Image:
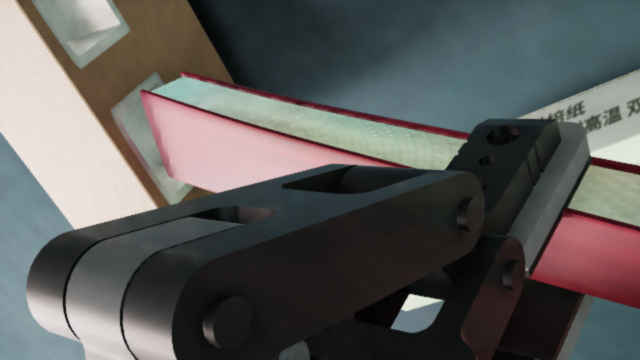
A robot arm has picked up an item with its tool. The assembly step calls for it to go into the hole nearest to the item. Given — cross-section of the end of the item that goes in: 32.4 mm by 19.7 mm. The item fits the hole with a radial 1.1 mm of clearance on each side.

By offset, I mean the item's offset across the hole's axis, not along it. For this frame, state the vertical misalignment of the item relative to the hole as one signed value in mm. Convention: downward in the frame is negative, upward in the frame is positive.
+4.9 mm

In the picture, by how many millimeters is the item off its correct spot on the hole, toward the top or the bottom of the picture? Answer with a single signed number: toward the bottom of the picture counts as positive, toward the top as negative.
-4.9 mm

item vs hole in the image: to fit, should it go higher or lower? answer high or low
low

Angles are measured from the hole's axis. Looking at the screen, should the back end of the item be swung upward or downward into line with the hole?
upward

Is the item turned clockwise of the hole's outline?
Yes.

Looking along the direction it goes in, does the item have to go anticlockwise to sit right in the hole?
Yes

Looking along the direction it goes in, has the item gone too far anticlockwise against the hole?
No

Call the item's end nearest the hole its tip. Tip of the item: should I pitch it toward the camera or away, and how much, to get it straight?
Toward, 9°

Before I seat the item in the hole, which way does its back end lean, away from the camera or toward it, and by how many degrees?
Toward the camera, by 9 degrees.

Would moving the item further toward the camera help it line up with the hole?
Yes

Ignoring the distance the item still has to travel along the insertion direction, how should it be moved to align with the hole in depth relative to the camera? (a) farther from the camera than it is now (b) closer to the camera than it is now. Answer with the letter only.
b
